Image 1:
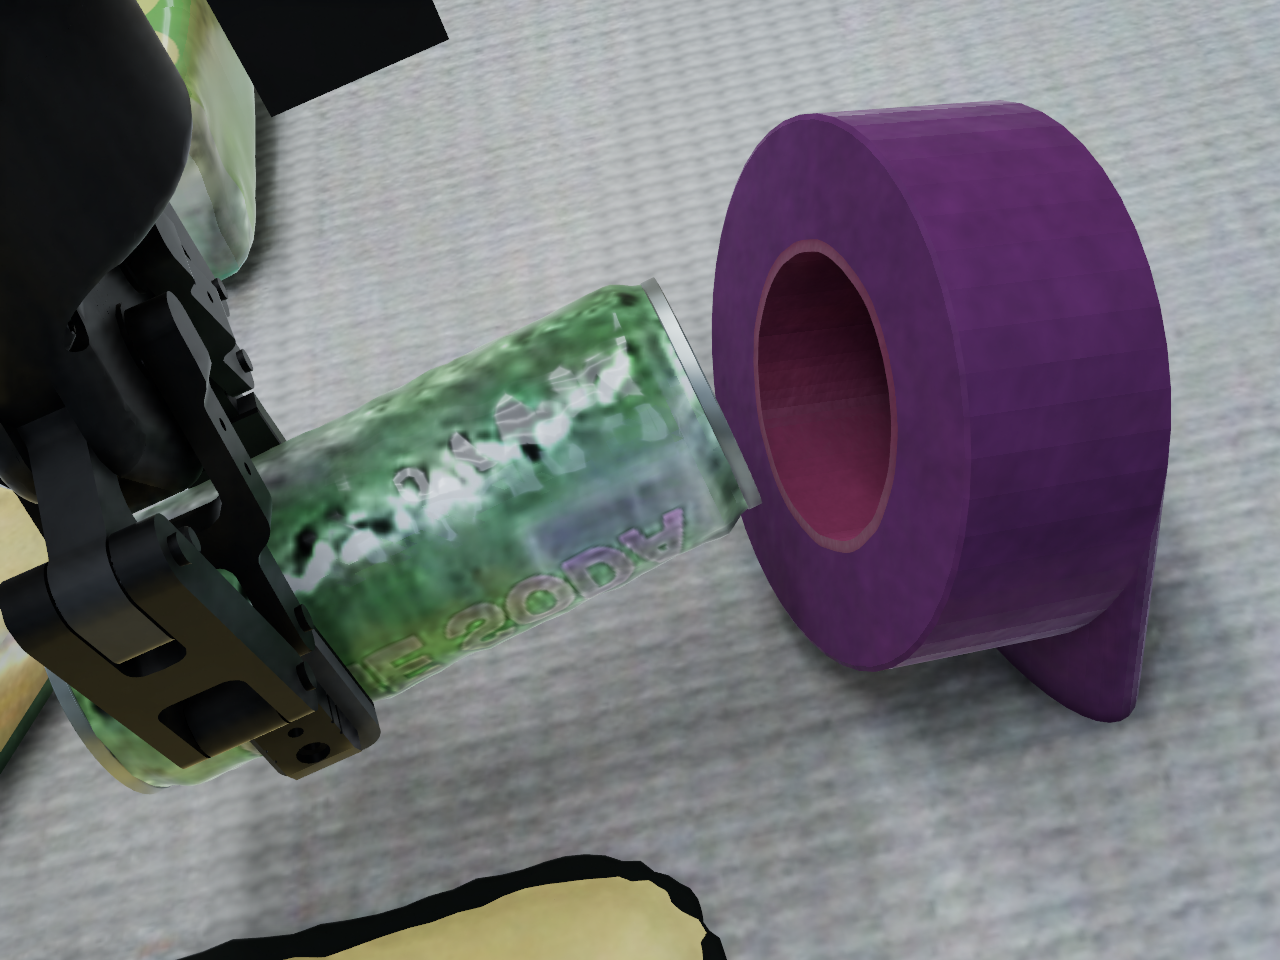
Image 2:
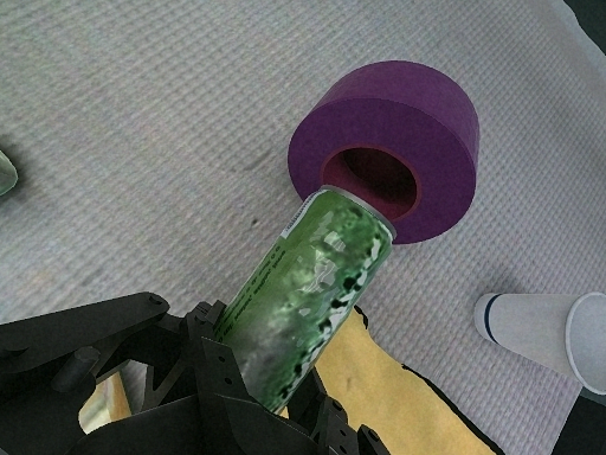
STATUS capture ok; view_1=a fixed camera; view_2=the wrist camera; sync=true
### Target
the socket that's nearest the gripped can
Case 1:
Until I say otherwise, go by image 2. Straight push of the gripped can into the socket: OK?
No. Tilt the gripped can's rear end 11 degrees right and 25 degrees closer to the camera, pivoting on its leading end. Move the gripped can 5.2 mm farther from the camera. Then slide it straight in.
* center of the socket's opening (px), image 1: (818, 397)
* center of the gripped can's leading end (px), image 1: (708, 390)
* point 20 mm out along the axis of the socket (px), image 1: (733, 409)
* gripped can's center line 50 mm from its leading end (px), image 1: (491, 494)
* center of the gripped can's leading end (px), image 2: (356, 212)
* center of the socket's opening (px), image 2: (366, 189)
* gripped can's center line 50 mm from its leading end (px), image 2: (307, 282)
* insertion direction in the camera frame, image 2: [0.43, -0.74, 0.52]
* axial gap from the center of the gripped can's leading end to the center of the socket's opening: 26.0 mm
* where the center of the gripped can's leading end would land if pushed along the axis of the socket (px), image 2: (369, 183)
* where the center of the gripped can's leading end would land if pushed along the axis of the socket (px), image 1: (821, 375)
